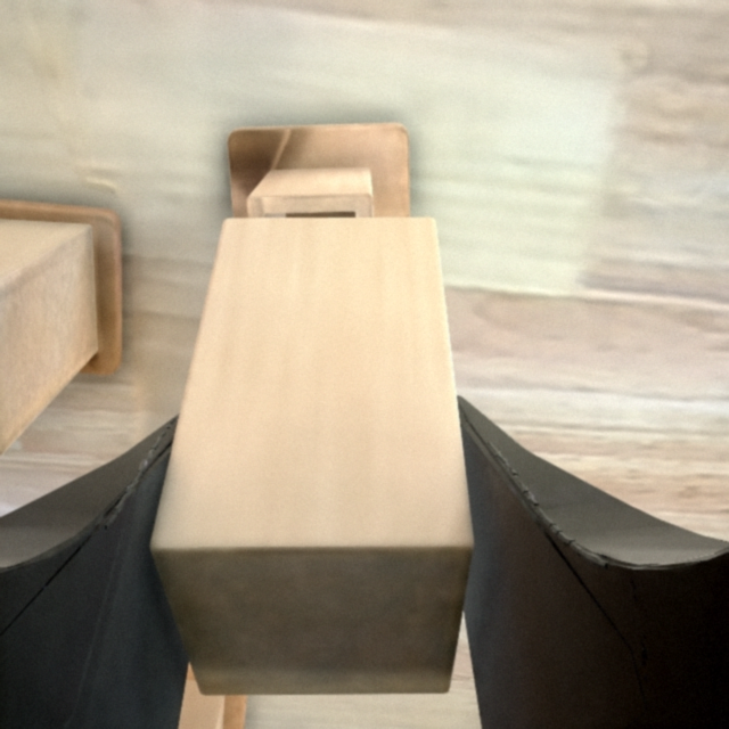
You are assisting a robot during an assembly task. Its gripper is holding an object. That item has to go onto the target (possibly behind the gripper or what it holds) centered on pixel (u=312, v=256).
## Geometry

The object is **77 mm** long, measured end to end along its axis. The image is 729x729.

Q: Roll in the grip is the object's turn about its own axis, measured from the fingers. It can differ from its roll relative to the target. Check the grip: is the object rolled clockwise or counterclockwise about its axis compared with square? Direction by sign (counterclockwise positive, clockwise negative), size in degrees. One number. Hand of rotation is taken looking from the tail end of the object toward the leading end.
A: 1.1
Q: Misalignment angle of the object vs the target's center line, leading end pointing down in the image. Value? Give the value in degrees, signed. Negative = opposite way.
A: -22.4
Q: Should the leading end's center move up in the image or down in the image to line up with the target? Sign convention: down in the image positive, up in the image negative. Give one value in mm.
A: -2.7
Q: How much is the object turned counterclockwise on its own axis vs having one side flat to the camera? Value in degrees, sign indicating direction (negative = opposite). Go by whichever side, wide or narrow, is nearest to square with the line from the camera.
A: 4.4
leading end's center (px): (333, 301)
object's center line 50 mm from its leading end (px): (325, 484)
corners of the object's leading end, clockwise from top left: (222, 217), (435, 214), (427, 373), (248, 375)
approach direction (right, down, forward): [0.00, -0.36, 0.93]
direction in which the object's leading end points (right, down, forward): [0.00, -0.69, 0.73]
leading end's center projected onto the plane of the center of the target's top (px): (337, 266)
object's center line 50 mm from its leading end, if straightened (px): (323, 390)
